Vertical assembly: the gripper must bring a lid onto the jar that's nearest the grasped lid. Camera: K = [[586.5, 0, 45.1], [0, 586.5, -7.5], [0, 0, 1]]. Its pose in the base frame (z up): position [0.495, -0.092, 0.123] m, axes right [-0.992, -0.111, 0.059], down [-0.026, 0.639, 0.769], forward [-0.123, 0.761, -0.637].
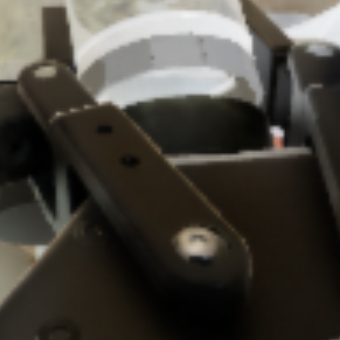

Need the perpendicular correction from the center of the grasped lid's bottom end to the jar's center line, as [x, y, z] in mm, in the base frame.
[0.5, -8.1, 0.0]

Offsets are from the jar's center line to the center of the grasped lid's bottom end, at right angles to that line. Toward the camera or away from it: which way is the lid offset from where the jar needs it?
Away

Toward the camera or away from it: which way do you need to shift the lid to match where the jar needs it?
Toward

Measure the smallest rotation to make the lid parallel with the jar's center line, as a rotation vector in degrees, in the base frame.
[3, 1, 0]

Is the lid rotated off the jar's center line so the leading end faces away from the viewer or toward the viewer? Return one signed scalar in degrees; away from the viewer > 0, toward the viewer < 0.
-3.3

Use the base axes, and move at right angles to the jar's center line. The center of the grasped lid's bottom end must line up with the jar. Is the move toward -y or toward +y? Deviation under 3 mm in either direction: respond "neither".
-y

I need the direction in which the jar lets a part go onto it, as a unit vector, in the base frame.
[0.00, 0.00, -1.00]

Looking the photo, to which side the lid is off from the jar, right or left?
Left

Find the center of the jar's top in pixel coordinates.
(170, 113)

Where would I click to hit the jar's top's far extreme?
(177, 149)

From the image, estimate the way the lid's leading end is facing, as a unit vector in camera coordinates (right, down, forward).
[-0.07, -0.80, 0.59]

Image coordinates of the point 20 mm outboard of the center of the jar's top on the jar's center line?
(187, 193)

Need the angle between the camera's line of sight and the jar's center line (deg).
63.4°

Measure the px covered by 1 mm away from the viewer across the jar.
1.9

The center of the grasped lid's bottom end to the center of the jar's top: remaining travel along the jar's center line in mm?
3 mm

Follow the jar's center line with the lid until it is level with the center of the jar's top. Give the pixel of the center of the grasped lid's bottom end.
(163, 128)

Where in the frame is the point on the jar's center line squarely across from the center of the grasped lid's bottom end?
(172, 124)
